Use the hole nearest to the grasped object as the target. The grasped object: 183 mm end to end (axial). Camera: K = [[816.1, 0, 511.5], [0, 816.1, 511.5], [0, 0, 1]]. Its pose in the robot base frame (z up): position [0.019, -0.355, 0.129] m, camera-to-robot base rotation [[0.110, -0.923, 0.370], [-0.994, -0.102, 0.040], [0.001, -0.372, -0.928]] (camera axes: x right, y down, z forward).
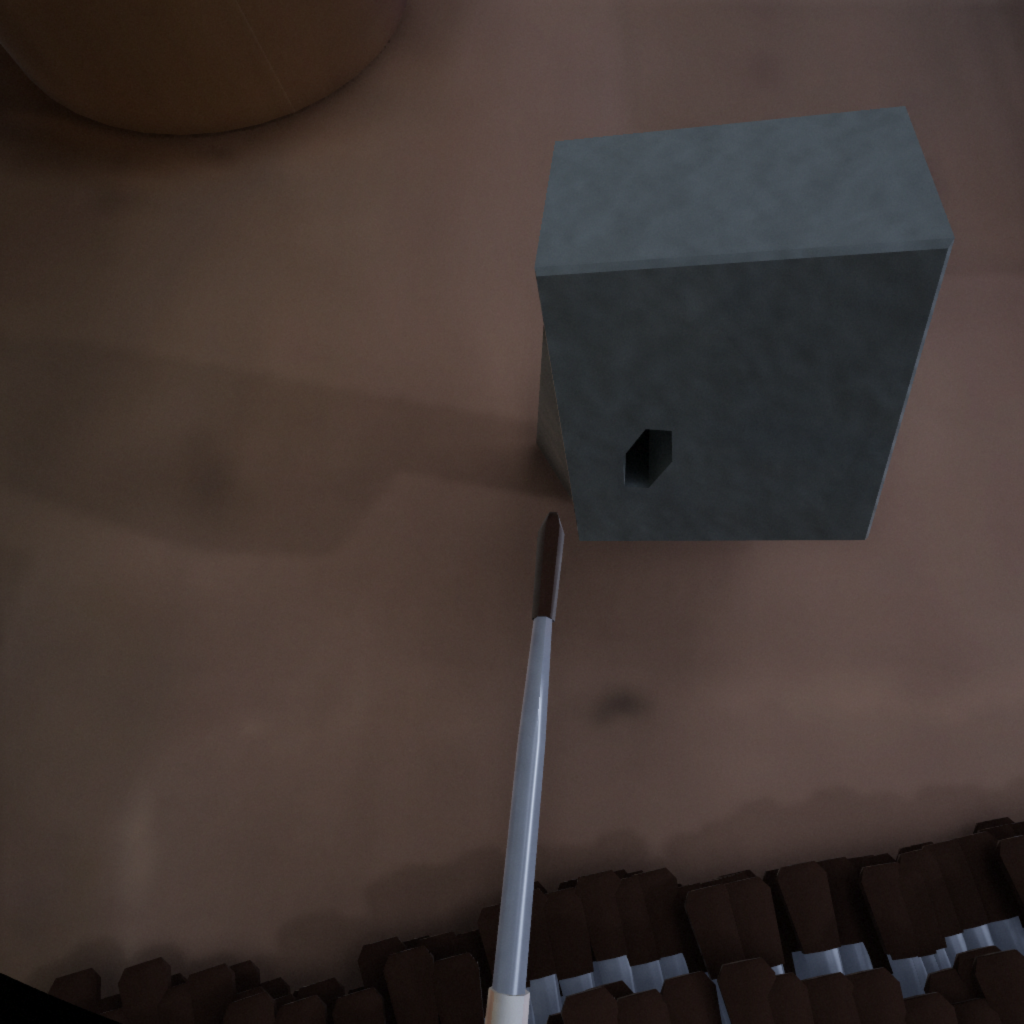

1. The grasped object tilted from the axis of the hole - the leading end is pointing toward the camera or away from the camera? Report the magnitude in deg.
Toward, 21.3 degrees
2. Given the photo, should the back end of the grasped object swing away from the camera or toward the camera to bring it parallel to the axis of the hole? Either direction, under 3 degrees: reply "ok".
Toward
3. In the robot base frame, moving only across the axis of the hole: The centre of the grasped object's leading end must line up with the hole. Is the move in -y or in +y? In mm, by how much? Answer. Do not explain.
-y, 9 mm
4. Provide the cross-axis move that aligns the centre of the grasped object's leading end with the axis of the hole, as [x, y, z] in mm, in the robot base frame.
[-0.1, -9.1, 0.0]
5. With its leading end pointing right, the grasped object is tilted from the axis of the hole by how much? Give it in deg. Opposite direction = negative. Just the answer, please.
0.7
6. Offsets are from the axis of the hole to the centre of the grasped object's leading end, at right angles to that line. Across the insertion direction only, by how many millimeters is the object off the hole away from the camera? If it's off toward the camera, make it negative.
-1 mm
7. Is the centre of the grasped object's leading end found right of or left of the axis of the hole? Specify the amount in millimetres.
Left, 9 mm
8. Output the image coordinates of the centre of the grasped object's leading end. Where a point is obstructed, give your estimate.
x=552, y=518
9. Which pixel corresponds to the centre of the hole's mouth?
x=647, y=459
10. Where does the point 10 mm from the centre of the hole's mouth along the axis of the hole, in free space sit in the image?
x=645, y=537
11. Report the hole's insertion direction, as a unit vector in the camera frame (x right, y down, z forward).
[0.11, -0.78, 0.61]
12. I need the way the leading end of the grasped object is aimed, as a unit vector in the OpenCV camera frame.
[0.10, -0.95, 0.28]
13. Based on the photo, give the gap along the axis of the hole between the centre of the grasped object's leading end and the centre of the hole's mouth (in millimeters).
9 mm
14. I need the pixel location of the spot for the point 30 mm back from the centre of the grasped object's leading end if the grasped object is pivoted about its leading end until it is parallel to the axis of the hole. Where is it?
x=518, y=833
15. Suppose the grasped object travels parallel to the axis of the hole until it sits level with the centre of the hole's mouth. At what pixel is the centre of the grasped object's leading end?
x=559, y=450
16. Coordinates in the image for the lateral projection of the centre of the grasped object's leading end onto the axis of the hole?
x=645, y=529
